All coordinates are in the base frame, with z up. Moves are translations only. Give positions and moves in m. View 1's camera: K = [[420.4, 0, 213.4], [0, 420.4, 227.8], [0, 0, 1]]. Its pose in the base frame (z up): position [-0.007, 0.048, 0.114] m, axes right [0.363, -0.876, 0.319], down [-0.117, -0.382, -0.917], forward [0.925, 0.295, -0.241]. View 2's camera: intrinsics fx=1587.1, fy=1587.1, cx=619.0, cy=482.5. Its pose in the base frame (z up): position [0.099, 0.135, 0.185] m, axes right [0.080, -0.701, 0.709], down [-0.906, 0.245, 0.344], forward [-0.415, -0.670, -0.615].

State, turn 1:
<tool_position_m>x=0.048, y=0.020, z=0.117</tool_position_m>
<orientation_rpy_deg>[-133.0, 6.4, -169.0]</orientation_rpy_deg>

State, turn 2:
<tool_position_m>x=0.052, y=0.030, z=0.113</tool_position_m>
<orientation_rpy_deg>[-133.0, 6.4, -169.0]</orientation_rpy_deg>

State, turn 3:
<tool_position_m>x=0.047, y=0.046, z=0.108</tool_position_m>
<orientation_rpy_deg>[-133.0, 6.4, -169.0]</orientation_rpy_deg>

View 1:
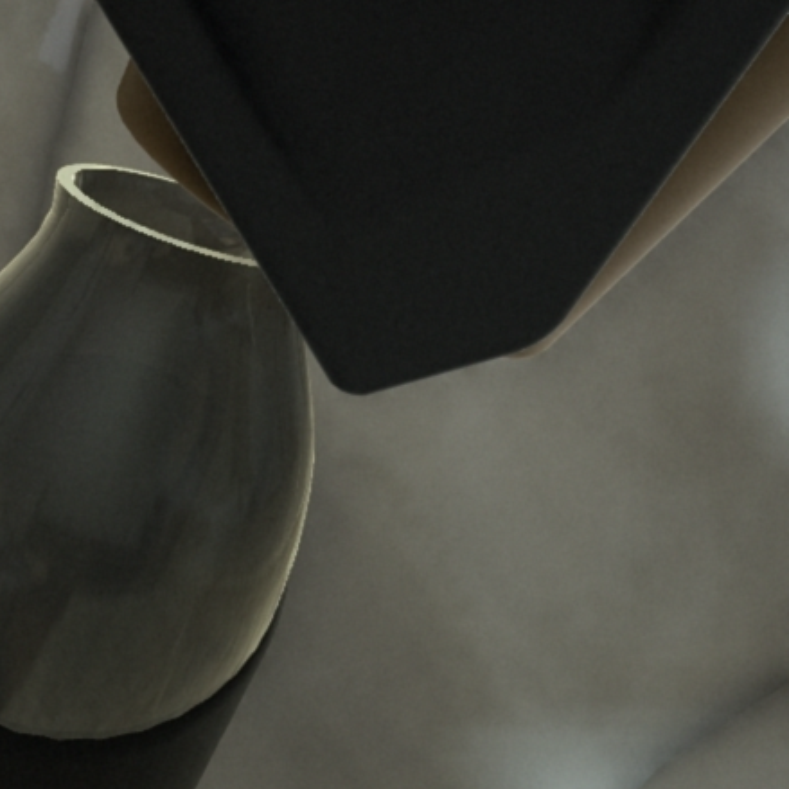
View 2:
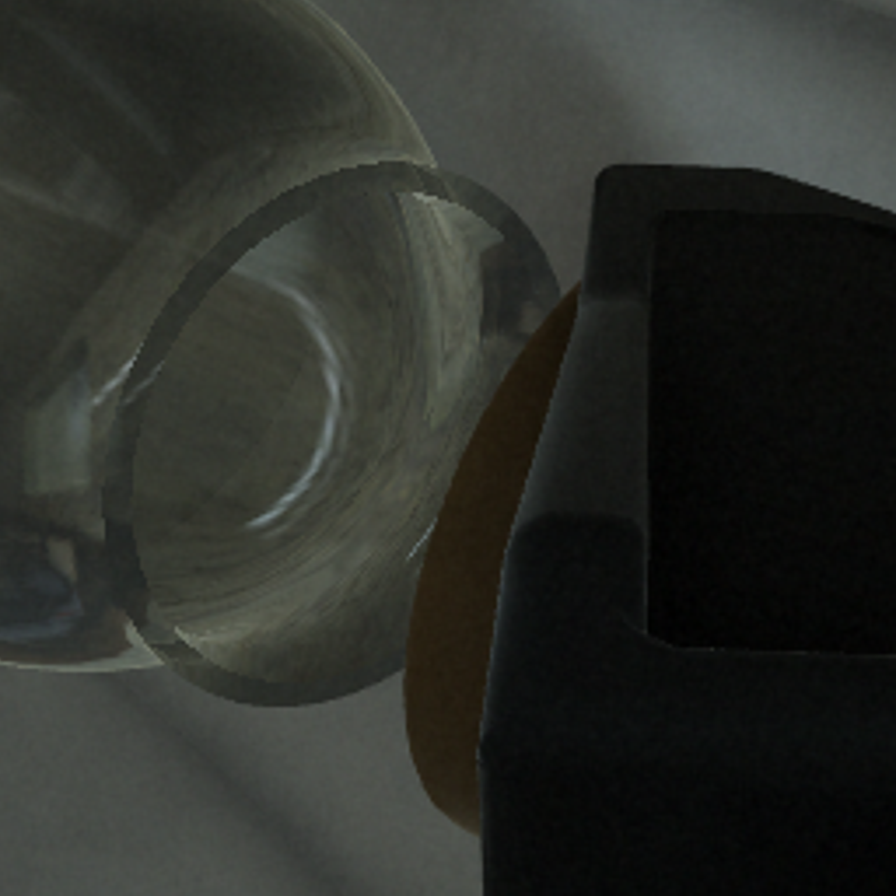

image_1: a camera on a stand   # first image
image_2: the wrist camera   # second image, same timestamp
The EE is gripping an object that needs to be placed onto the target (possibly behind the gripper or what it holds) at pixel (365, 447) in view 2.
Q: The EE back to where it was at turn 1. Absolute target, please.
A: x=0.048, y=0.020, z=0.117

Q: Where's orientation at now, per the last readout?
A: [-133.0, 6.4, -169.0]
